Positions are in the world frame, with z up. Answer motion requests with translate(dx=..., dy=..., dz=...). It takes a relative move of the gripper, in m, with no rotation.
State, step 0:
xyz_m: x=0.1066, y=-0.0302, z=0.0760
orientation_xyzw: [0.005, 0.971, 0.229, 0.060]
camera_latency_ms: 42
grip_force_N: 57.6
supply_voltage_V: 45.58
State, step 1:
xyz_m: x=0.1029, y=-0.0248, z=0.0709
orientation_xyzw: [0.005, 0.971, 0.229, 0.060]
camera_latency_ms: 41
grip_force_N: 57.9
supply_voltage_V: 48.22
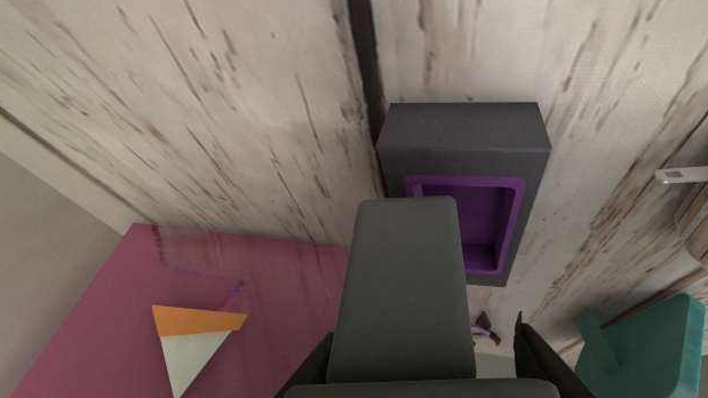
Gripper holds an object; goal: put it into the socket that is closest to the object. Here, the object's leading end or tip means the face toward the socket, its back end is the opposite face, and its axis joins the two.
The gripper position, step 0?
x=0.1066, y=-0.0302, z=0.0760
